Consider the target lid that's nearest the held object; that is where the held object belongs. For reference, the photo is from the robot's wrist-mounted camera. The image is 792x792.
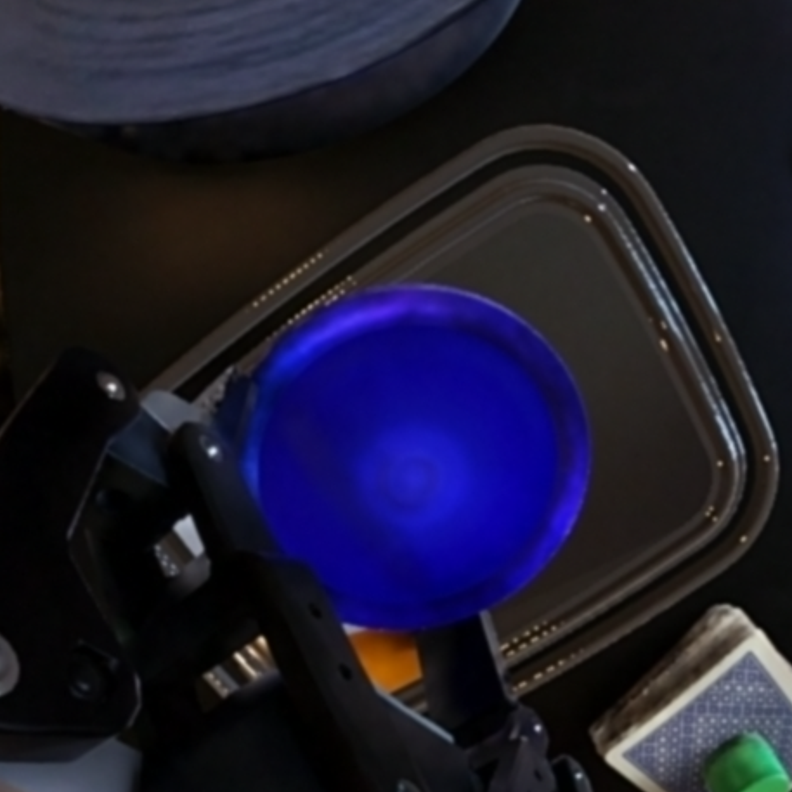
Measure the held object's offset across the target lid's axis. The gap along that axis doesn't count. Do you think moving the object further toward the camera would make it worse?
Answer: Yes
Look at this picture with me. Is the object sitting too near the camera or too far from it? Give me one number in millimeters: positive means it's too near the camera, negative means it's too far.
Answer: +12.7 mm
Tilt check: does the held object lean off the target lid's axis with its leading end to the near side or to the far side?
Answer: near side
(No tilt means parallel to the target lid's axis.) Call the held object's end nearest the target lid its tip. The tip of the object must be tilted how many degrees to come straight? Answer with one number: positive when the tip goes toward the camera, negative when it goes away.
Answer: -7°
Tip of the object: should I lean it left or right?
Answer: Right.
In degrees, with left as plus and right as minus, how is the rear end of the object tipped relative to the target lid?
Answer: -6°
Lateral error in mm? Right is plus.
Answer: -5.3 mm
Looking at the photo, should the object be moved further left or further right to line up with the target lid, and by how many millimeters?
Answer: Further right, 5.3 mm
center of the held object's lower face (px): (409, 469)
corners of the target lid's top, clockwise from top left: (108, 494), (564, 168), (740, 499), (326, 741)
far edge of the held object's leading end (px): (427, 615)
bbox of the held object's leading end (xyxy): [224, 284, 581, 617]
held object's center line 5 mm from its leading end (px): (412, 478)
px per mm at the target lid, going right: 3.8
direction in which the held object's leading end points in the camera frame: [-0.06, -0.42, 0.91]
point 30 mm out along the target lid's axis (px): (442, 546)
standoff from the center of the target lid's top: 11.7 mm
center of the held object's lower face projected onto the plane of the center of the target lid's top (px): (408, 455)
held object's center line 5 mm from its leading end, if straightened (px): (409, 476)
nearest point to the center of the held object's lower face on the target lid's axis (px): (437, 515)
